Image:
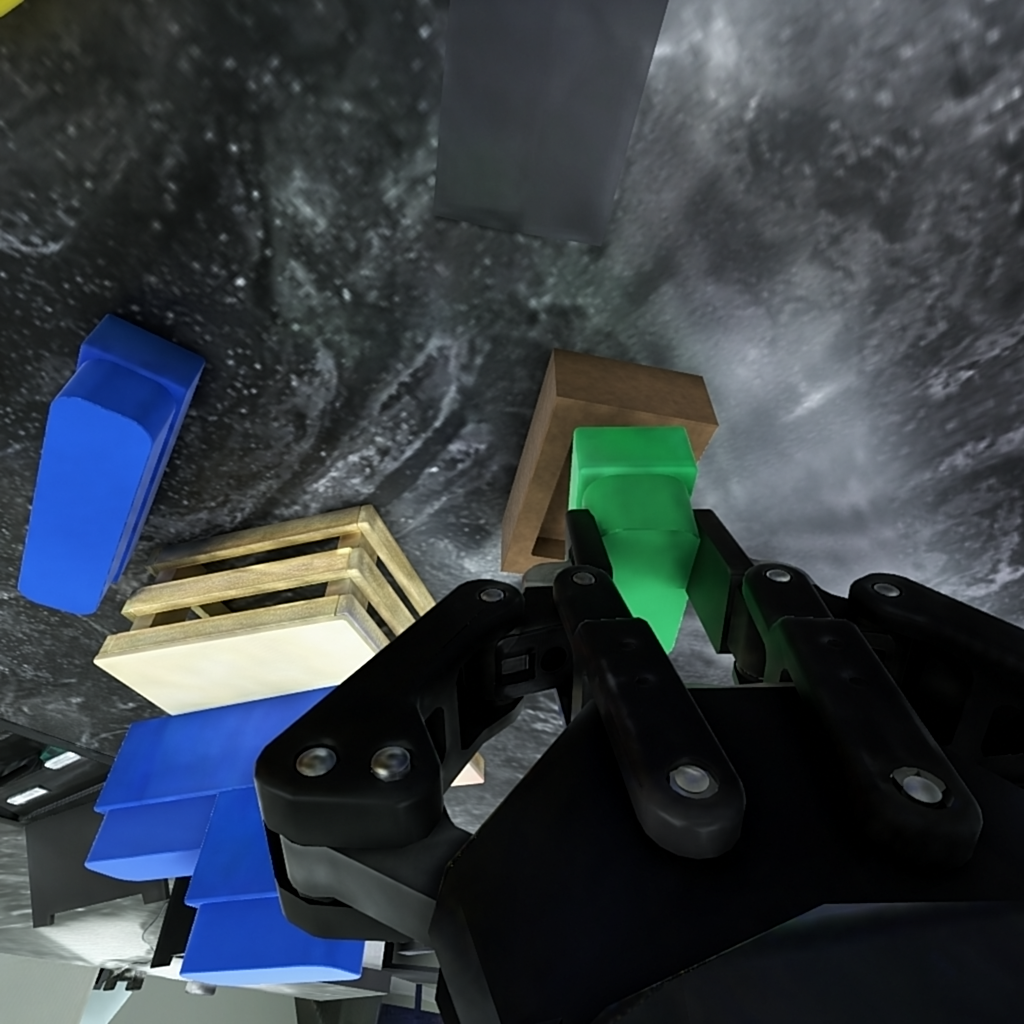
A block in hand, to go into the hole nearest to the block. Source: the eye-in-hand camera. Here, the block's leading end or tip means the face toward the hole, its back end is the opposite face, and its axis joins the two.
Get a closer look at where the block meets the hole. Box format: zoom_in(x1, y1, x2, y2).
zoom_in(390, 210, 840, 660)
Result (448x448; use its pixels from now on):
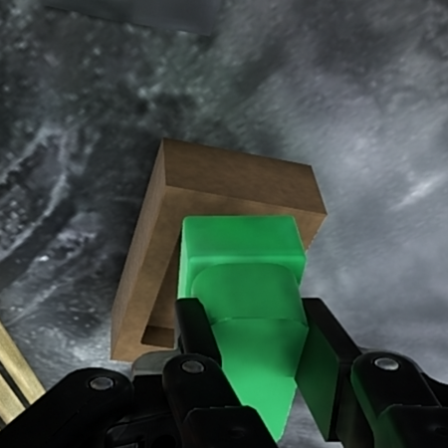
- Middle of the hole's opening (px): x=202, y=295
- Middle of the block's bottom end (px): x=227, y=294
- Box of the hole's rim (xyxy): [139, 220, 278, 355]
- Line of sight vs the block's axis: 45°
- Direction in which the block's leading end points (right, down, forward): [0.00, -0.71, 0.71]
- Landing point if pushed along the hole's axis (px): x=221, y=252
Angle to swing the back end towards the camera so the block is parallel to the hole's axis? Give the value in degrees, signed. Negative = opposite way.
-1
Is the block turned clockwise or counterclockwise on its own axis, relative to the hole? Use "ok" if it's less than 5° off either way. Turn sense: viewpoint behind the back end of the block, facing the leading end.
Counterclockwise
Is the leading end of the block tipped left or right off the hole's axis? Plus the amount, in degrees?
Left, 1°
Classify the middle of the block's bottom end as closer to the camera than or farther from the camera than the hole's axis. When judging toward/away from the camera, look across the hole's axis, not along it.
Closer
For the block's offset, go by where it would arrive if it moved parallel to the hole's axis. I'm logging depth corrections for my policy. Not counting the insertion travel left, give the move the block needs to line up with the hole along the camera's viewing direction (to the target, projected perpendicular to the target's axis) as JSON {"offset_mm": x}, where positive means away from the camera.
{"offset_mm": 20}
